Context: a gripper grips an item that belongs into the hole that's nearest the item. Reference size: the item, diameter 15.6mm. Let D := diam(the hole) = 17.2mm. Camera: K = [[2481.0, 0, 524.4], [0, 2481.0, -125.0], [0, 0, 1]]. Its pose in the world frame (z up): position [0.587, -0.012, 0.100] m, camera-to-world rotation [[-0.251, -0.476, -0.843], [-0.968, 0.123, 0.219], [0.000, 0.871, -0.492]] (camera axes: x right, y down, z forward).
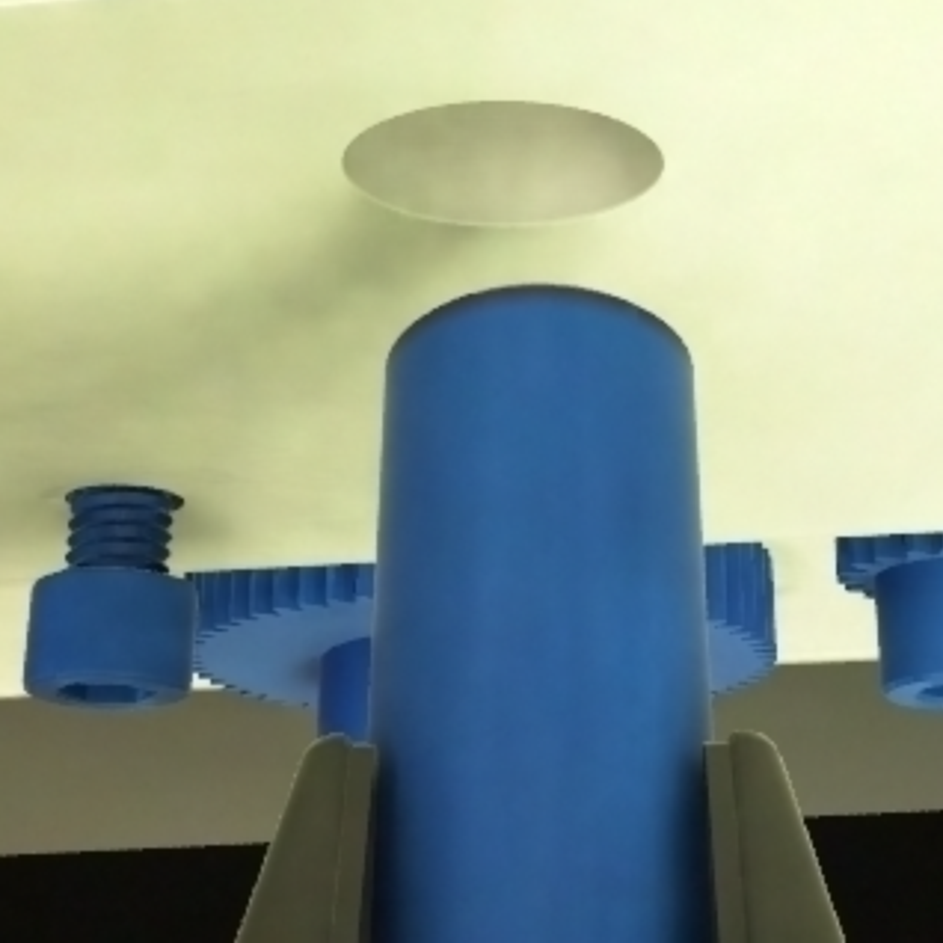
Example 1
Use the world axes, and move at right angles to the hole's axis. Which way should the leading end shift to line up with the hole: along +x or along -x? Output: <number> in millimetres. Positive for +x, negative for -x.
-2.4
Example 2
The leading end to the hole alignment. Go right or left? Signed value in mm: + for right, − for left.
-1.9
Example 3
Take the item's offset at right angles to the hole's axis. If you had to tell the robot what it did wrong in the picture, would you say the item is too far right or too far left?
I'd say it's too far right.
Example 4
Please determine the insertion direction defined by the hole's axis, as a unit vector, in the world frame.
[0.00, 0.00, -1.00]
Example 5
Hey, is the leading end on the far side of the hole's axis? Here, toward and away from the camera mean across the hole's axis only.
No
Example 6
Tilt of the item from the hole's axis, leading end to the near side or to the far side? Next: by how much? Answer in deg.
16° to the far side
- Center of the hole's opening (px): [502, 169]
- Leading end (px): [539, 368]
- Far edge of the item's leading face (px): [538, 451]
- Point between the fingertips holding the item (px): [561, 829]
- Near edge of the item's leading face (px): [540, 276]
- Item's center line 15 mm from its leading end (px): [540, 640]
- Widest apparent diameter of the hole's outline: 319 px
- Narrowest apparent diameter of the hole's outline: 124 px
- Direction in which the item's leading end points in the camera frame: [0.00, -0.71, 0.71]
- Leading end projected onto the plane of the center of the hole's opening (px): [538, 147]
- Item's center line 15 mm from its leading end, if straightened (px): [540, 671]
